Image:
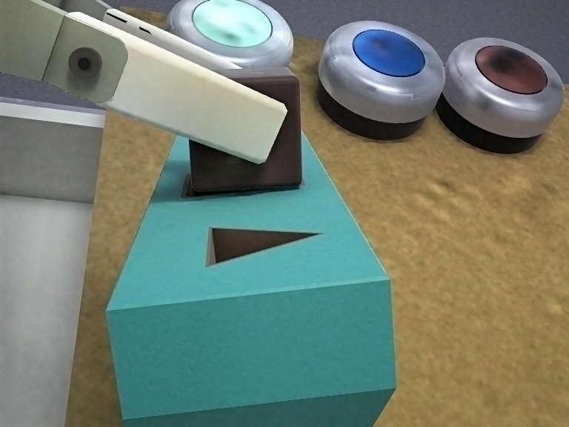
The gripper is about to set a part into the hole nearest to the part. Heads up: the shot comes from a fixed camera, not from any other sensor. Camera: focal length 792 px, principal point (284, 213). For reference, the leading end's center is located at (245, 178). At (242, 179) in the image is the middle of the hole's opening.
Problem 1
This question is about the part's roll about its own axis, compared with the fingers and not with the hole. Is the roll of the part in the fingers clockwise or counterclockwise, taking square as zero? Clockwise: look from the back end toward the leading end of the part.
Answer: counterclockwise

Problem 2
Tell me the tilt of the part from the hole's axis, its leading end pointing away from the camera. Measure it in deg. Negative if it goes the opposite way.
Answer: 1

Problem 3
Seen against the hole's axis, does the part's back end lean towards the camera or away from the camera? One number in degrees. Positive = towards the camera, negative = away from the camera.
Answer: 1

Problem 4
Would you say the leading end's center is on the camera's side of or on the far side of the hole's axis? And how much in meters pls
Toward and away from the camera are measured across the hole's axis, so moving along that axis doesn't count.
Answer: 0.007 m to the camera's side

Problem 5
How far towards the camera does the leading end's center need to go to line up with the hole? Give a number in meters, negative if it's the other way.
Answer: -0.007

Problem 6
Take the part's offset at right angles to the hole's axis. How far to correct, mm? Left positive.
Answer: 1 mm

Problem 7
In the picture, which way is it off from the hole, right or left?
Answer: right
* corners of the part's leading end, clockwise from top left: (195, 170), (292, 165), (302, 188), (192, 193)
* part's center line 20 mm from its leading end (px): (242, 112)
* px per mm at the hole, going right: 3.2
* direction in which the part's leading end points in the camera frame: [0.03, 0.96, 0.27]
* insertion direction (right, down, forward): [0.09, 0.96, 0.26]
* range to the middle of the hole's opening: 24.8 cm
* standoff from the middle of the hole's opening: 0.002 m
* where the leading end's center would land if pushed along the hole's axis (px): (246, 183)
